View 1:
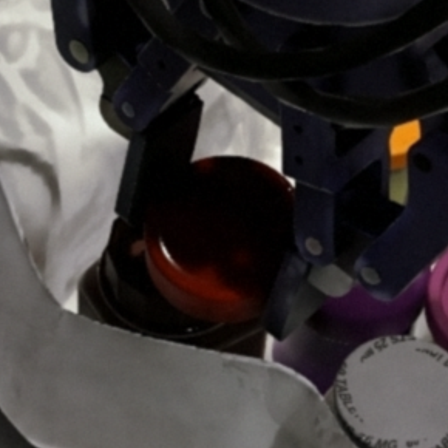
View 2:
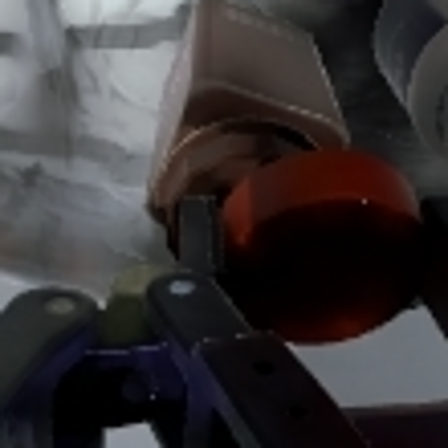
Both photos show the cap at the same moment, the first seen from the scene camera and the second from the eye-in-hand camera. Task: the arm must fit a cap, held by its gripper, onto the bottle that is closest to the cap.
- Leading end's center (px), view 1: [226, 248]
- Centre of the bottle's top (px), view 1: [176, 245]
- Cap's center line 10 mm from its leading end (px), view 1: [226, 231]
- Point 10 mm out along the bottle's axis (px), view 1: [177, 223]
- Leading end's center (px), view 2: [317, 231]
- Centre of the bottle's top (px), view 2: [249, 229]
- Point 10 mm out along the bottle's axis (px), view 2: [250, 254]
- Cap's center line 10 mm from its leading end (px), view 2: [324, 263]
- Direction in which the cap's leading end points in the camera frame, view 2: [-0.01, -0.54, 0.84]
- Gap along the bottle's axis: 7.1 mm
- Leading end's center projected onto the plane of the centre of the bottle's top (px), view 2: [313, 214]
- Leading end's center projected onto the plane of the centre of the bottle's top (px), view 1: [225, 264]

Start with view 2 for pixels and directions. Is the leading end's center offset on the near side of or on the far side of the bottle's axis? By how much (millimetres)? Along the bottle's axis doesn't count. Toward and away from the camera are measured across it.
1.4 mm to the near side

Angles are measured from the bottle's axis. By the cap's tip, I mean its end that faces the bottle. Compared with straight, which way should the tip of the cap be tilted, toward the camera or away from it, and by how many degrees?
Away from the camera, 10°

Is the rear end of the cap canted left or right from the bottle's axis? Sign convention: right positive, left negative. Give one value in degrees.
1

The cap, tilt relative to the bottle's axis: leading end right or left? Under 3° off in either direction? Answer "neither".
neither
